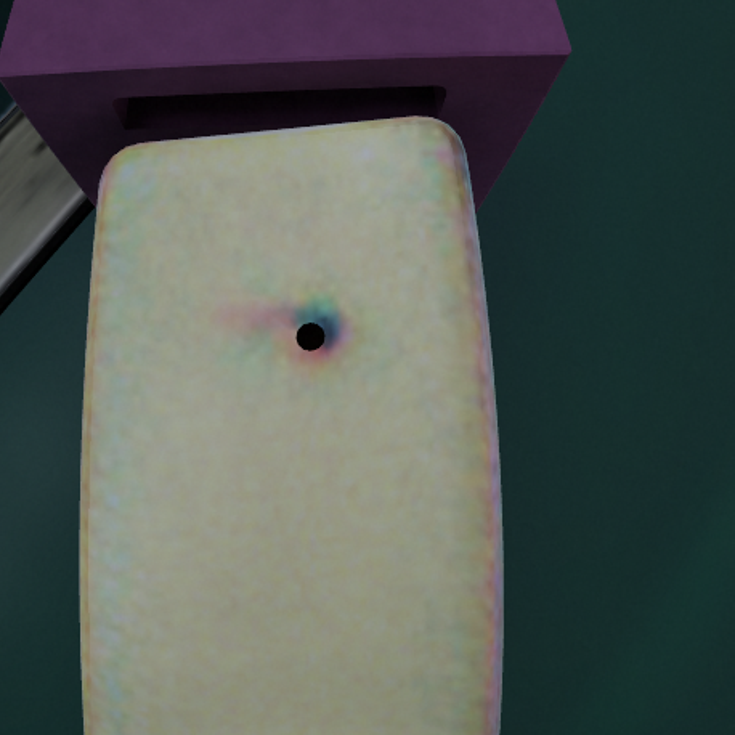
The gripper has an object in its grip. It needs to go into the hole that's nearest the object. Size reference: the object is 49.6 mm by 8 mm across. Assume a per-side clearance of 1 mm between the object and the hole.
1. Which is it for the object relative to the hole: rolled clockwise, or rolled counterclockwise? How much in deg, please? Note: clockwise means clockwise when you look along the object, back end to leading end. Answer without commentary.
counterclockwise, 7°
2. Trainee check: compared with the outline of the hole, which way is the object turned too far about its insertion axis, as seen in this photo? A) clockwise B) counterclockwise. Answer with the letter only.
B
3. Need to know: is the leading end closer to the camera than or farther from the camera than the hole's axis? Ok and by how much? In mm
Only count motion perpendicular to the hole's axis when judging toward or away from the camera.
closer, 7 mm
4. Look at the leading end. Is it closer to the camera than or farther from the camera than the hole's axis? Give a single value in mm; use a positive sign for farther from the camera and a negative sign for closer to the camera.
-7
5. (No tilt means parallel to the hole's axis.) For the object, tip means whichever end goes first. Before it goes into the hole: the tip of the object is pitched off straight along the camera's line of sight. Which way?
Toward the lens
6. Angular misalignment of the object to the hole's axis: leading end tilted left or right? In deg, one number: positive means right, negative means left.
0
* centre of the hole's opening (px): (279, 108)
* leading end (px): (277, 138)
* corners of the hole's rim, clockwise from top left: (108, 98), (449, 85), (438, 118), (124, 129)
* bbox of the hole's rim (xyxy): [108, 85, 449, 129]
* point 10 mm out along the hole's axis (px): (280, 167)
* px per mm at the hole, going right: 6.5
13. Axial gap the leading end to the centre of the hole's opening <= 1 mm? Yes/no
no
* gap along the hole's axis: 9 mm
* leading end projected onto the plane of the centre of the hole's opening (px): (276, 82)
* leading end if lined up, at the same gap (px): (280, 161)
